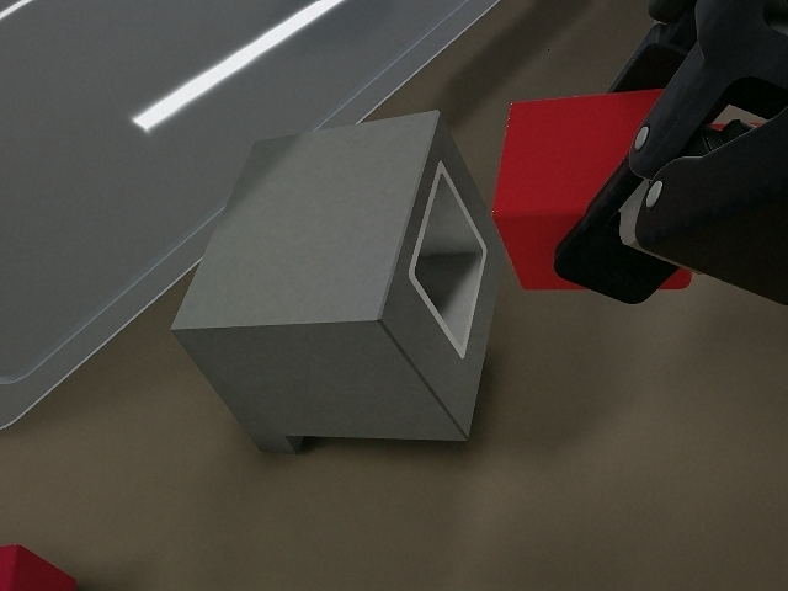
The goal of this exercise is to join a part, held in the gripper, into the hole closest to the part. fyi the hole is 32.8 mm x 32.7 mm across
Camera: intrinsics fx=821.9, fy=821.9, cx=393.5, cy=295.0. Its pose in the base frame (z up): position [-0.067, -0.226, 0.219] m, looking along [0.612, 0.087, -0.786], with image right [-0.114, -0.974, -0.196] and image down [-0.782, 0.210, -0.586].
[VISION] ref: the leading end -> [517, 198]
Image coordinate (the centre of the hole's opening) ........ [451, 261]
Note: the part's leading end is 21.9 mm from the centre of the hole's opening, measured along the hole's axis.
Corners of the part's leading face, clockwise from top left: [510, 100], [538, 185], [523, 292], [490, 215]
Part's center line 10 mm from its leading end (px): [559, 196]
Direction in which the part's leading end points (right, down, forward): [-0.92, 0.00, 0.39]
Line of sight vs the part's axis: 75 degrees
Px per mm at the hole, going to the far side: 1.6
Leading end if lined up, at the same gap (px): [534, 254]
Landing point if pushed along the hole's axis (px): [431, 208]
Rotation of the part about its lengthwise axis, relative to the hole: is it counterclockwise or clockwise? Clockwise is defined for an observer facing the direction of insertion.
Counterclockwise
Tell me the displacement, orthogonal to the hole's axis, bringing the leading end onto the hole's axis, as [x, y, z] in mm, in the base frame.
[-4.7, -2.0, -15.8]
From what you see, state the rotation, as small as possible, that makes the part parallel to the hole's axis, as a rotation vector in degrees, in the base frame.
[-5, 2, 0]
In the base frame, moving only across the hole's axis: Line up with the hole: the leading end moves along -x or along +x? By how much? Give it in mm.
-x, 4.7 mm
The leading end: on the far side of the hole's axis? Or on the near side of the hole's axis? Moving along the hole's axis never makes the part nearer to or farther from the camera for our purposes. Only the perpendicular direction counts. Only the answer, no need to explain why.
Near side
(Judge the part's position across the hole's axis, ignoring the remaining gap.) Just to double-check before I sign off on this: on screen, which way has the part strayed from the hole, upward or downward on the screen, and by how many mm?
Upward, 13.6 mm
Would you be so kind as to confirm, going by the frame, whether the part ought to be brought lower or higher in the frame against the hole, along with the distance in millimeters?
Lower, 13.6 mm
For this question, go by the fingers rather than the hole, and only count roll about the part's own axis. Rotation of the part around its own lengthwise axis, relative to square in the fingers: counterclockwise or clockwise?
Counterclockwise
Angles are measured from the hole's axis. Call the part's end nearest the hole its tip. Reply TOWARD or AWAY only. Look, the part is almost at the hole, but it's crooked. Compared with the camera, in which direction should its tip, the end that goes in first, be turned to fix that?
AWAY
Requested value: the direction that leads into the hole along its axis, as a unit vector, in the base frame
[0.34, 0.91, -0.22]
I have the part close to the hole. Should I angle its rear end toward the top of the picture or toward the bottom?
Top
